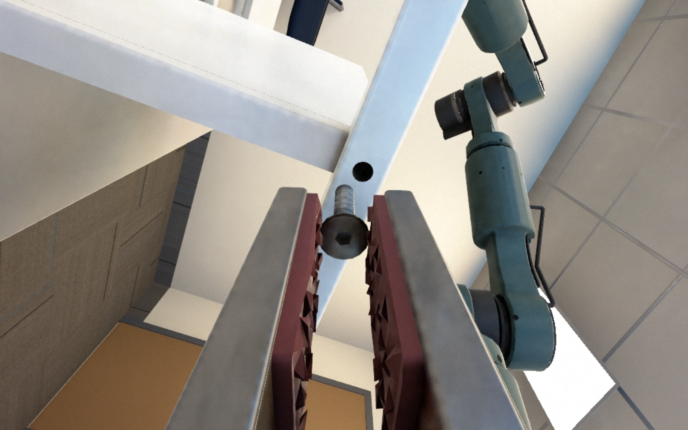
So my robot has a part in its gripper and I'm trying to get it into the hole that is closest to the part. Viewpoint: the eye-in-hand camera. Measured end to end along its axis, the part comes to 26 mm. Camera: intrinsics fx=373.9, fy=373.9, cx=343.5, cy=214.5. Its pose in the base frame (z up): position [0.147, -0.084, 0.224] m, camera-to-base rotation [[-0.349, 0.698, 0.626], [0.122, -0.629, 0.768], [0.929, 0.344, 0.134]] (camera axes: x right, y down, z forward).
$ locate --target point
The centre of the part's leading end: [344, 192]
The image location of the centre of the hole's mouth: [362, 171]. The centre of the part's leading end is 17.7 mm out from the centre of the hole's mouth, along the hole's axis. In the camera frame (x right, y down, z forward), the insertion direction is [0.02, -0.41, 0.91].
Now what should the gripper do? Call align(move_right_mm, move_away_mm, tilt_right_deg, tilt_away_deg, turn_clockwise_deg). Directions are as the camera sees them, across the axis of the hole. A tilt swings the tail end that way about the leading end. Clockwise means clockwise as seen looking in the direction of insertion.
align(5.2, 0.2, -1, 0, 0)

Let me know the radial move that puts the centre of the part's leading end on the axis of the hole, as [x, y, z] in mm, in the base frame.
[-1.7, 0.5, 4.9]

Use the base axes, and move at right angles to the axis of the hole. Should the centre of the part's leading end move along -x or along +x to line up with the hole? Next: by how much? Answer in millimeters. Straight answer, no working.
2 mm -x

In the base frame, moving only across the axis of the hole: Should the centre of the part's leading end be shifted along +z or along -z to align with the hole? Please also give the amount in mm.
5 mm +z

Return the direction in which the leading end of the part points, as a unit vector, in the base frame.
[0.28, 0.96, -0.01]

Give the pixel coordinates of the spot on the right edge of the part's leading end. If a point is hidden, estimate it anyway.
[353, 192]

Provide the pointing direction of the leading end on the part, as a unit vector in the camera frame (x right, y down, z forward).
[0.01, -0.41, 0.91]

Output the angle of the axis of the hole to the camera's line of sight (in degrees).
18.0

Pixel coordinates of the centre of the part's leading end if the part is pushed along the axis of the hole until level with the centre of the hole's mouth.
[345, 171]

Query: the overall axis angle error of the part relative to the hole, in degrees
1.1
